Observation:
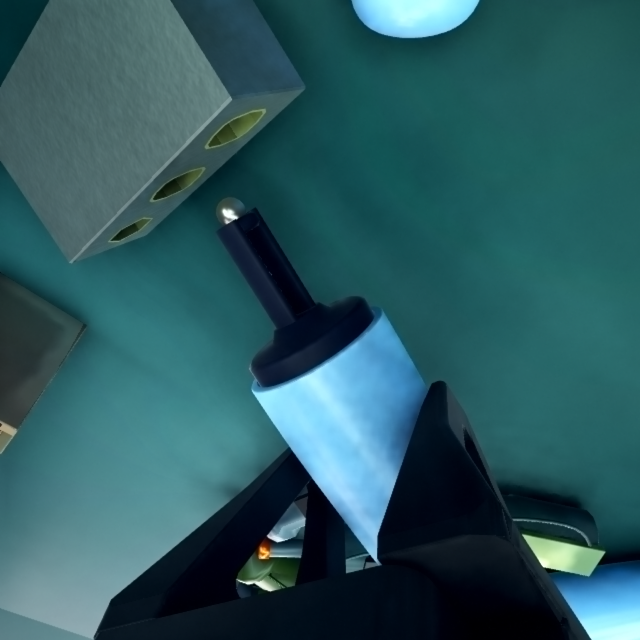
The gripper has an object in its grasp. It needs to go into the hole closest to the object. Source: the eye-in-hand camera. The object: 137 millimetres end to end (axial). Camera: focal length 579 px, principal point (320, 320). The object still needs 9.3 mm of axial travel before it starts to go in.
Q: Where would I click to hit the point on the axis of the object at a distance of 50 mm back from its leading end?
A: (326, 364)
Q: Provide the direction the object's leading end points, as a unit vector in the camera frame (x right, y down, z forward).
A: [-0.52, -0.84, -0.19]
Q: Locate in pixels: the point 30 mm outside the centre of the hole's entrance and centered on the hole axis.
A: (243, 285)
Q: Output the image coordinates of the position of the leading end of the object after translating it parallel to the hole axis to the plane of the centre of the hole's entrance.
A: (202, 167)
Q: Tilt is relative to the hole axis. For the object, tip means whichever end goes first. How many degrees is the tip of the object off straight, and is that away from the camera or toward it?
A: 6°, toward the camera
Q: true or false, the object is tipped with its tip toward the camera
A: true
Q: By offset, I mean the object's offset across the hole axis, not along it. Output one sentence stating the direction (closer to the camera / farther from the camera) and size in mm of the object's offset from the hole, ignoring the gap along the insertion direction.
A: The object is 2 mm closer to the camera.
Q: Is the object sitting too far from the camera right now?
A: No
